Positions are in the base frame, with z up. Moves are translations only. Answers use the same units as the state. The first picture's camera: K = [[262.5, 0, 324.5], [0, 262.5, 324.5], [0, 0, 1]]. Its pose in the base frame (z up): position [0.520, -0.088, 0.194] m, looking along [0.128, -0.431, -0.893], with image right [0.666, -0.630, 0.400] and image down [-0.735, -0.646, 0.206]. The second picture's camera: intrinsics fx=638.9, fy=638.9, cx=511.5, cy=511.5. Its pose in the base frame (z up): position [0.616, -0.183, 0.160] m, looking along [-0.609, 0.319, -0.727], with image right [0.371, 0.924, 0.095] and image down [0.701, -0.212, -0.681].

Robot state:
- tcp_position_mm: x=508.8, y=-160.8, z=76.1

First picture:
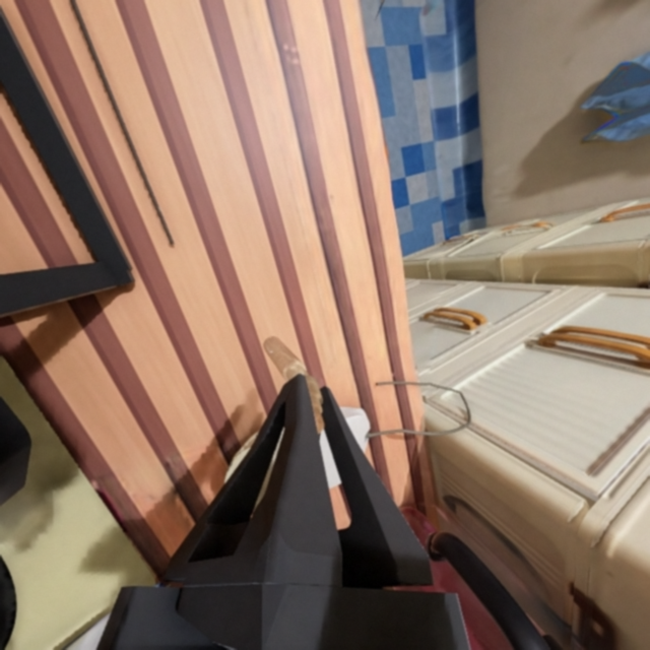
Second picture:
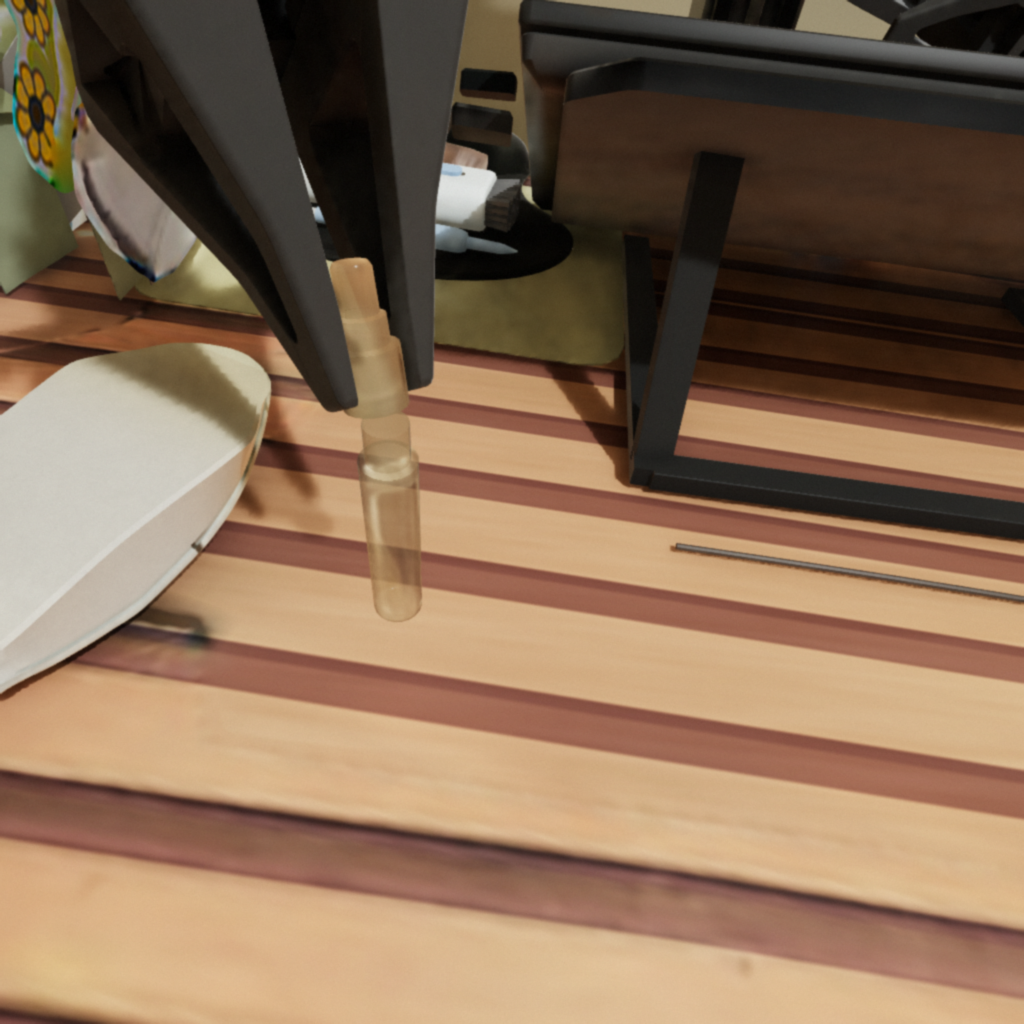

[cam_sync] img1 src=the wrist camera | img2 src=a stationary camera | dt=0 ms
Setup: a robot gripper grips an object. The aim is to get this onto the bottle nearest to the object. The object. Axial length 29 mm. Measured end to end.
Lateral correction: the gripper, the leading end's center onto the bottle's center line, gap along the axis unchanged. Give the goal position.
x=509.8, y=-159.3, z=76.1
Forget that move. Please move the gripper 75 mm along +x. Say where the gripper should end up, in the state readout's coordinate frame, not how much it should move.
x=583.8, y=-160.8, z=76.1
